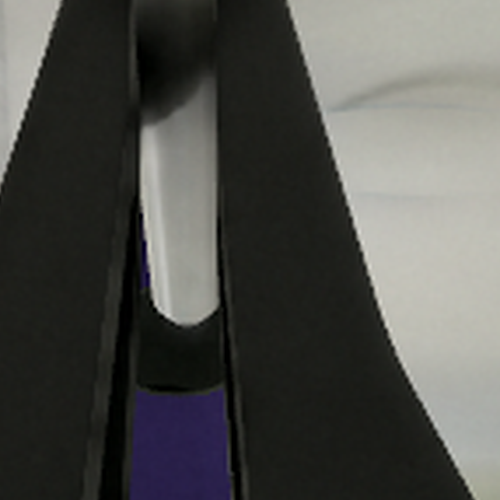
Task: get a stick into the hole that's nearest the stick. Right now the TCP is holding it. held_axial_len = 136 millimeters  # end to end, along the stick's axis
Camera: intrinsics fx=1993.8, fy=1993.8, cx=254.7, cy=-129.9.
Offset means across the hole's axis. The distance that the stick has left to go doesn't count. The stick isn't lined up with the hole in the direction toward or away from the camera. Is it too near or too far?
Too near
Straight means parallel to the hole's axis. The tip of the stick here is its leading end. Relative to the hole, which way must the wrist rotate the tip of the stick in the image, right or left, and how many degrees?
Left, 7 degrees
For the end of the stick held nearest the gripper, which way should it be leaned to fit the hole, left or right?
right
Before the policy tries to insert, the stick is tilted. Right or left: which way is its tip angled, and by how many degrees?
Right, 7 degrees
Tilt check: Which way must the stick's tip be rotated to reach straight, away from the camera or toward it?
The tip must be rotated 6° away from the camera.
